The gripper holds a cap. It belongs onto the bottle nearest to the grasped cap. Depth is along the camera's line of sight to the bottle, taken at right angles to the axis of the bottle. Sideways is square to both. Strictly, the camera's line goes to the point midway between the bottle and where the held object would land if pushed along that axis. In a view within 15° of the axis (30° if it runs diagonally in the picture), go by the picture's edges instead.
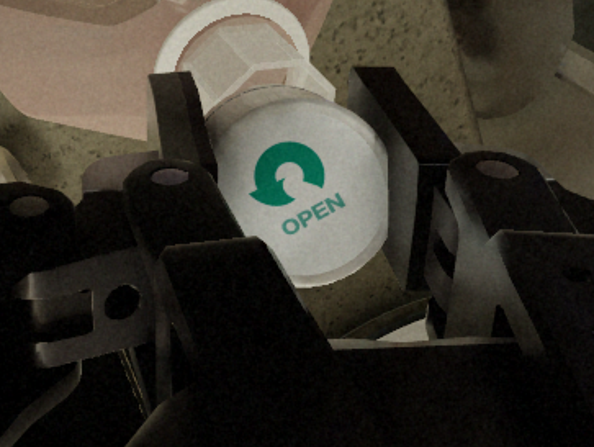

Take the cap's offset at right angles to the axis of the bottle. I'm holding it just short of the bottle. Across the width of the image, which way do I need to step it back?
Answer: To the right.

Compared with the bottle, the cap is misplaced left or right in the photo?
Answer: Left

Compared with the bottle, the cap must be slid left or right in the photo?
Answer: Right

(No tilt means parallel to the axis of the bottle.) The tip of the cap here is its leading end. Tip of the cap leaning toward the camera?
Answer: No

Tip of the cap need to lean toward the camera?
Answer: Yes

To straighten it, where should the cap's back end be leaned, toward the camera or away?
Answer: It should be leaned away from the camera.

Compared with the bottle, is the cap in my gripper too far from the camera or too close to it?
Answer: It's too far from the camera.
